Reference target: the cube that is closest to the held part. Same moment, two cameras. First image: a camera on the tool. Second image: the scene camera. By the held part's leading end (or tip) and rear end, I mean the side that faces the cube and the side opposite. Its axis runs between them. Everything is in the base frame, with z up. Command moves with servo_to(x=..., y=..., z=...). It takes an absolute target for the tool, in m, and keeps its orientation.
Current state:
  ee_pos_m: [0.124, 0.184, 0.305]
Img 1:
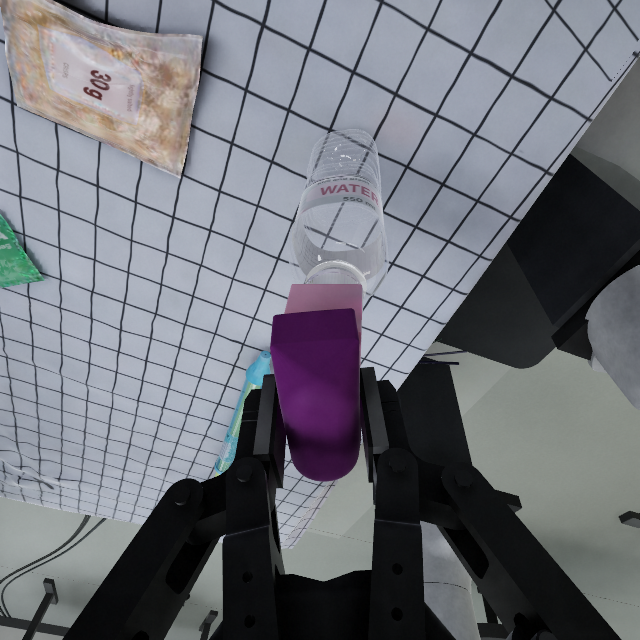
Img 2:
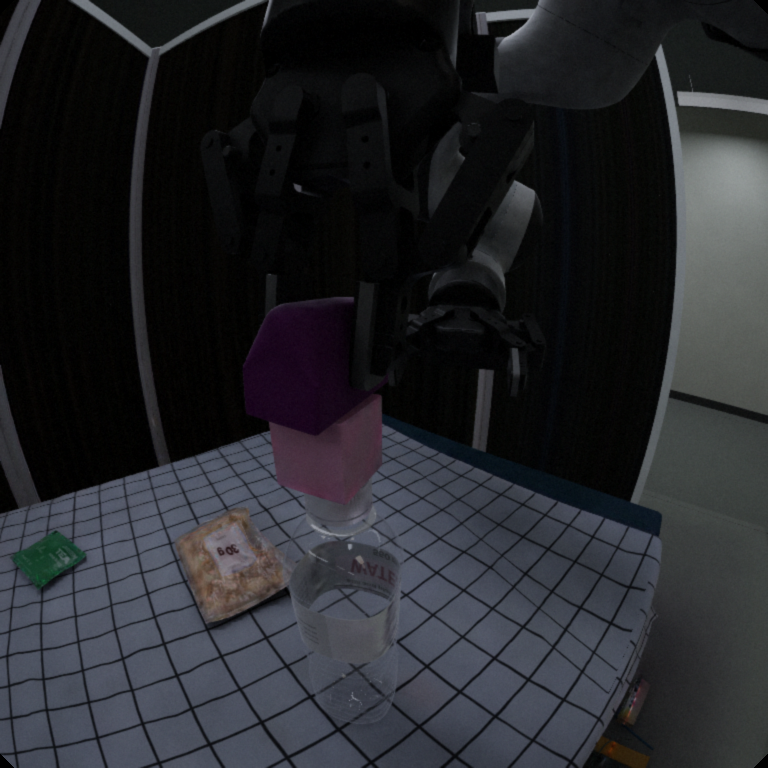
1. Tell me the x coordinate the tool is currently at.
0.124

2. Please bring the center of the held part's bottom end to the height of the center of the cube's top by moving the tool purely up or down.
servo_to(x=0.124, y=0.184, z=0.303)

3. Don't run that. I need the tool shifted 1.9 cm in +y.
servo_to(x=0.124, y=0.203, z=0.305)
